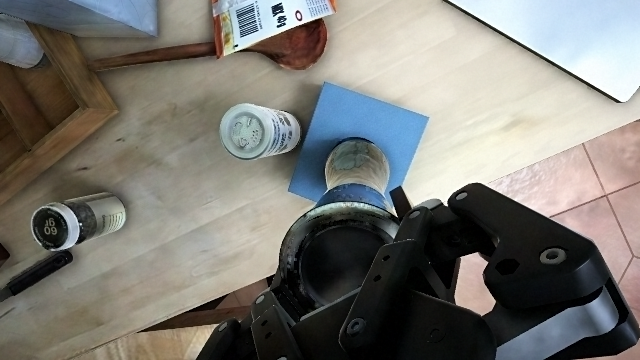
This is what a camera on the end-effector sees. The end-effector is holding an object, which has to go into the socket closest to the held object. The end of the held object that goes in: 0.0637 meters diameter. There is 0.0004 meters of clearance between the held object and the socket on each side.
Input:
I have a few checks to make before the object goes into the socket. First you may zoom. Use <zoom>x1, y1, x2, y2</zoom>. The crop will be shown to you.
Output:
<zoom>260, 90, 490, 320</zoom>
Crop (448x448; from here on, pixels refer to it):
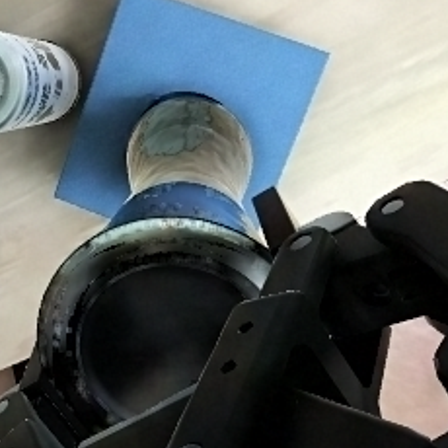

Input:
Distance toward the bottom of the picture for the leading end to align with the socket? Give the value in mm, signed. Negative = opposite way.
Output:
-1.5

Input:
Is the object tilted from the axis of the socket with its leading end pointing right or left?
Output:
left

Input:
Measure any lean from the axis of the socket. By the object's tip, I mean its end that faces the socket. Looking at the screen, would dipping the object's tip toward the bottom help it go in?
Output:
Yes

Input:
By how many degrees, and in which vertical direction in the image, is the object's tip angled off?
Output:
7° up
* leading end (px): [189, 157]
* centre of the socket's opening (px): [183, 152]
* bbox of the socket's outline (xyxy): [123, 91, 246, 212]
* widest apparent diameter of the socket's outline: 124 px
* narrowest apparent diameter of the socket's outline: 120 px
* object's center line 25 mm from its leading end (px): [188, 170]
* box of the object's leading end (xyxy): [126, 96, 252, 216]
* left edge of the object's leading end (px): [126, 157]
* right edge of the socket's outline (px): [246, 153]
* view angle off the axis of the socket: 7 degrees
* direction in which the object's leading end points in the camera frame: [0.11, -0.26, 0.96]
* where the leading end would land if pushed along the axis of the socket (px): [190, 155]
